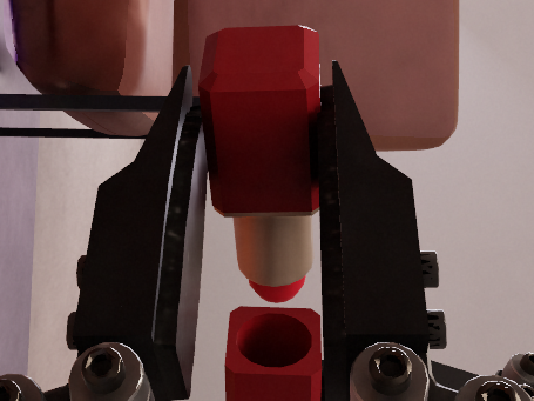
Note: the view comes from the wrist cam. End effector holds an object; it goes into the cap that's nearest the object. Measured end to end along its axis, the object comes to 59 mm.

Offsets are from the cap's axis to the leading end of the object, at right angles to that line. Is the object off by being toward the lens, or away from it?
Toward the lens, 4 mm.
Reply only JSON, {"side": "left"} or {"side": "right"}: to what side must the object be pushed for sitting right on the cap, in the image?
{"side": "left"}
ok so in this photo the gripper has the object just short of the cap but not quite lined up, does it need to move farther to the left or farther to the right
farther to the left
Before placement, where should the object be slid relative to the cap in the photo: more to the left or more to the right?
It should be slid more to the left.
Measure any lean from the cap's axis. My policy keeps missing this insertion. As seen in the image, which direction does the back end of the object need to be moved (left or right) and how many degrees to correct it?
Right, 3 degrees
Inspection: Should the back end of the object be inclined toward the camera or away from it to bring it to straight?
The back end should be inclined 5° away from the camera.
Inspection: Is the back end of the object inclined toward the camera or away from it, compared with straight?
The back end is inclined 5° toward the camera.
